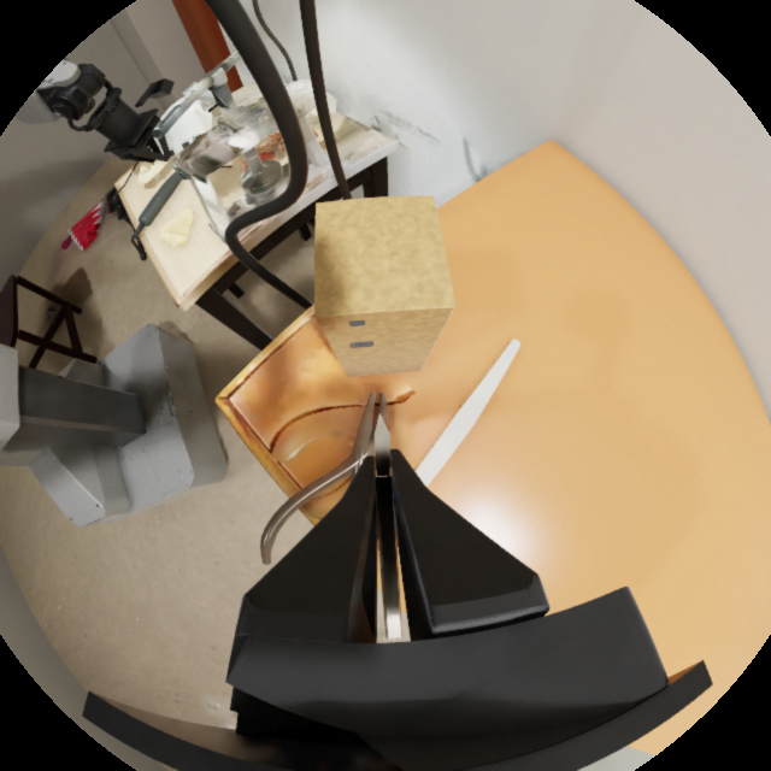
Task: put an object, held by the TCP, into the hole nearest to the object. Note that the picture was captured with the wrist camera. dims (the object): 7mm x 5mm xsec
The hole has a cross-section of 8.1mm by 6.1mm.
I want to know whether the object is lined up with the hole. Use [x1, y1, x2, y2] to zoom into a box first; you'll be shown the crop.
[250, 290, 470, 510]
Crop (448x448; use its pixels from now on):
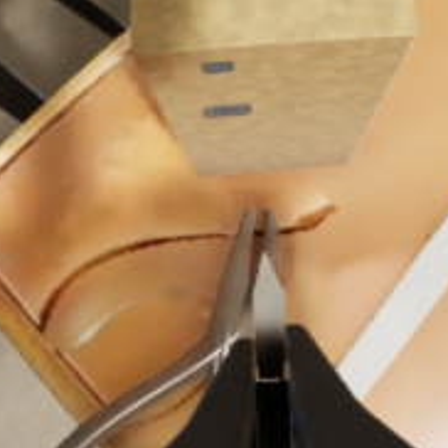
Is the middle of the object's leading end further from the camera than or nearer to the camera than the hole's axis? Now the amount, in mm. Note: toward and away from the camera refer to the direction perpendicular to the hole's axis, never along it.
0 mm
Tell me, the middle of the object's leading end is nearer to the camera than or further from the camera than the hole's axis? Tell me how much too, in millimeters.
0 mm
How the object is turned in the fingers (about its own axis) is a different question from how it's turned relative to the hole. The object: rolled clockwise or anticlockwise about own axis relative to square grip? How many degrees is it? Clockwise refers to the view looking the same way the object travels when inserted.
Unclear from this view: somewhere between 19 deg clockwise and 12 deg anticlockwise. A closer look or another angle would help.
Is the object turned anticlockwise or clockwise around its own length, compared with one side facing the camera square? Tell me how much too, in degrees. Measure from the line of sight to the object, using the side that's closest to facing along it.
Unclear from this view: probably between 12 deg clockwise and 19 deg anticlockwise. I'd look again from closer, or from another side.
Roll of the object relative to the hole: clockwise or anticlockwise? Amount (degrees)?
Hard to tell from this view: probably between 14 deg clockwise and 17 deg anticlockwise. A closer look or another angle would help.
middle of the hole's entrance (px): (227, 111)
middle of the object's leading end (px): (264, 250)
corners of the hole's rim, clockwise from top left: (204, 108), (247, 104), (248, 114), (207, 117)
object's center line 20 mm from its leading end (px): (270, 357)
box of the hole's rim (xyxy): [204, 104, 248, 117]
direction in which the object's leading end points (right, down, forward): [-0.06, -0.99, 0.14]
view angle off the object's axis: 87 deg
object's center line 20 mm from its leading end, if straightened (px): (273, 357)
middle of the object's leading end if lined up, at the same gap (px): (237, 252)
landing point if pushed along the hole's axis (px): (252, 109)
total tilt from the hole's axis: 2 deg
